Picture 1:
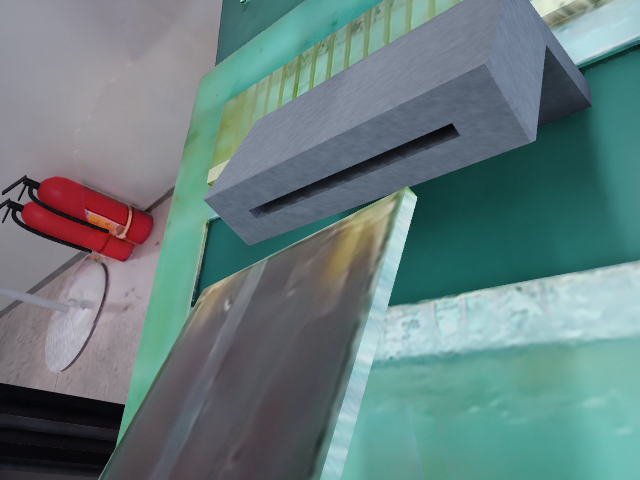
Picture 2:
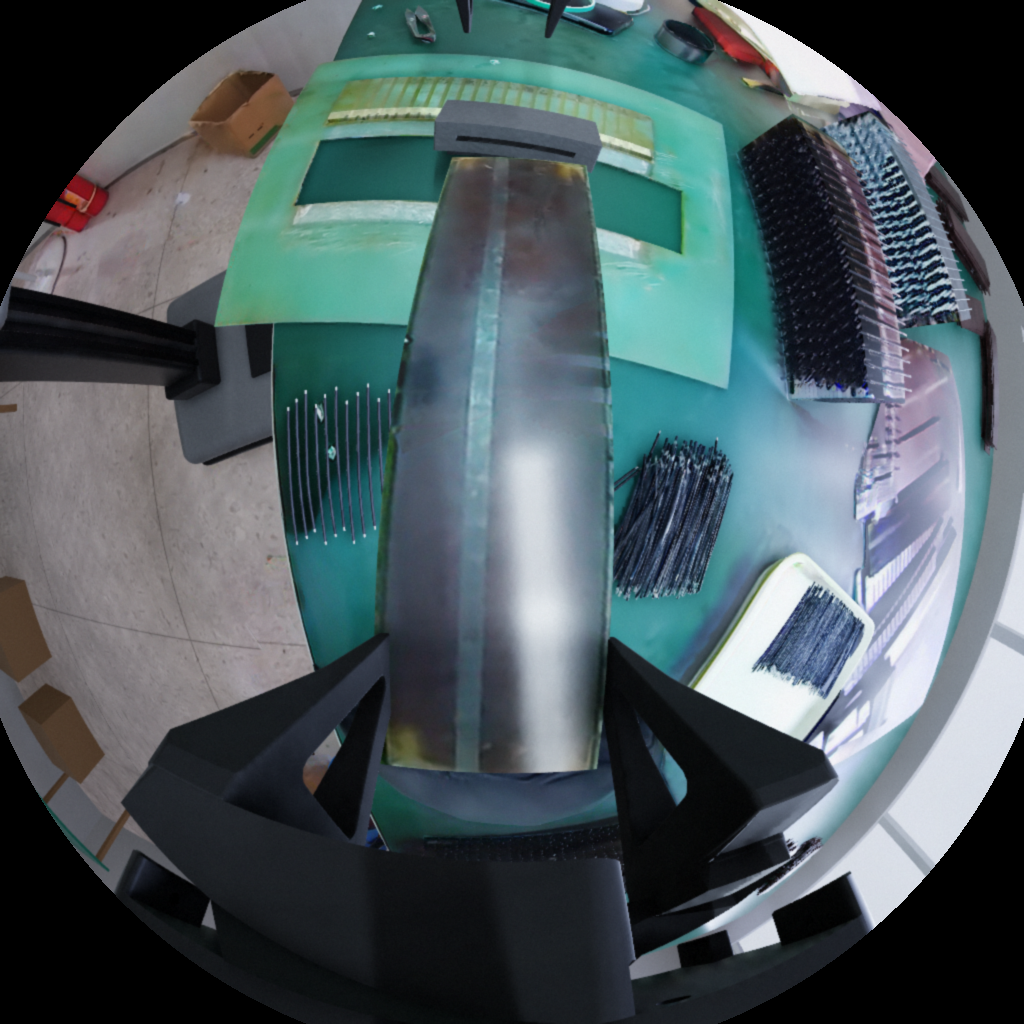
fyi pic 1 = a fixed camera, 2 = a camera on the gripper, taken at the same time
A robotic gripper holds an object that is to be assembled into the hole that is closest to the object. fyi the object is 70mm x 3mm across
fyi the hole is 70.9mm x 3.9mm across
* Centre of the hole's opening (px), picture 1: (338, 178)
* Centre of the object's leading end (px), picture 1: (290, 250)
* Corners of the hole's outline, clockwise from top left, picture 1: (248, 210), (452, 123), (460, 135), (256, 219)
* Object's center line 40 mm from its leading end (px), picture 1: (216, 415)
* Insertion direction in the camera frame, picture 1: [0.32, -0.70, 0.64]
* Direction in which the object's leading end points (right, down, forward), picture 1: [0.30, -0.72, 0.63]
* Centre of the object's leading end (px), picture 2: (519, 160)
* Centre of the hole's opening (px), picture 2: (515, 144)
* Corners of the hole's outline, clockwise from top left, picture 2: (455, 135), (575, 153), (573, 157), (455, 140)
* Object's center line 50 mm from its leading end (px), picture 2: (515, 209)
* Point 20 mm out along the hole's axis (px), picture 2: (514, 157)
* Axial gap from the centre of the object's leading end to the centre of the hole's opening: 33 mm
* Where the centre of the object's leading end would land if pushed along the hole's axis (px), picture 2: (521, 138)
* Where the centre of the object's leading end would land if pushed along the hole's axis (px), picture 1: (334, 161)

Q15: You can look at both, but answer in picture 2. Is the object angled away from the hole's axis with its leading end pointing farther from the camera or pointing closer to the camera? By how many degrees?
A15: Closer, 1.4°

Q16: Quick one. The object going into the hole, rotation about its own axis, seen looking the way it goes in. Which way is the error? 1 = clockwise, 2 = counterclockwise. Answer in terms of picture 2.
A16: 2

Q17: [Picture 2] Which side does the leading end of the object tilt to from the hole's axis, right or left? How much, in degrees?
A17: Left, 0.3°

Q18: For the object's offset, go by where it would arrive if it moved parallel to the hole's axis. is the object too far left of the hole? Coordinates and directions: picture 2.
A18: no

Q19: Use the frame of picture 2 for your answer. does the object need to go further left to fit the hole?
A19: yes

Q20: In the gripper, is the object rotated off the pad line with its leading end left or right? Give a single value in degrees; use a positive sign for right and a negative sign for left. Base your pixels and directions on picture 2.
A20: 0.8

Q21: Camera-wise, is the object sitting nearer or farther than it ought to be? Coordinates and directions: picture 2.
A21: nearer
